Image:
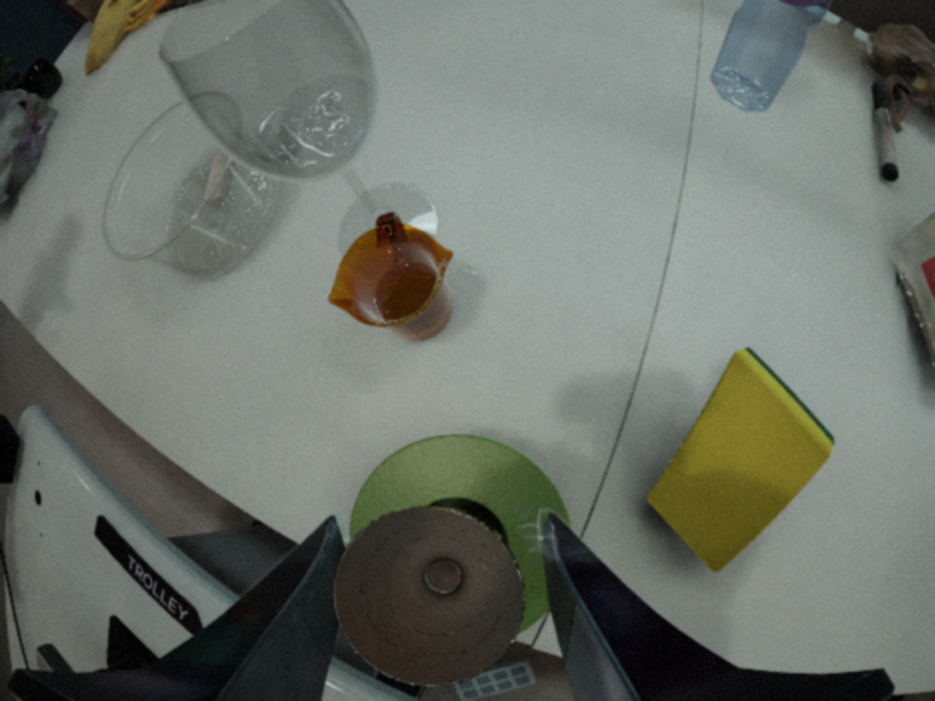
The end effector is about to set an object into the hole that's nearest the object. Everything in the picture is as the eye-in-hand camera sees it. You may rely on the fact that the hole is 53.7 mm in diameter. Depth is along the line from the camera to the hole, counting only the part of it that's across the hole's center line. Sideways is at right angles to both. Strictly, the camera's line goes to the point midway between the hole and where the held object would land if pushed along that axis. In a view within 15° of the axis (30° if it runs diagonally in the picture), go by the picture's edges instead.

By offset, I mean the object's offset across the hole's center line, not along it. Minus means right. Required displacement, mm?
2.9 mm

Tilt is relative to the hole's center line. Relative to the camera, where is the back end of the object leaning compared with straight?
Toward the camera

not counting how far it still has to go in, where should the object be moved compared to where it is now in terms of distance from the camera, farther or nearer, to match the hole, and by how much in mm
nearer, 3.4 mm

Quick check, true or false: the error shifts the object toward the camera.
False

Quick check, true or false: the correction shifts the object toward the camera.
True
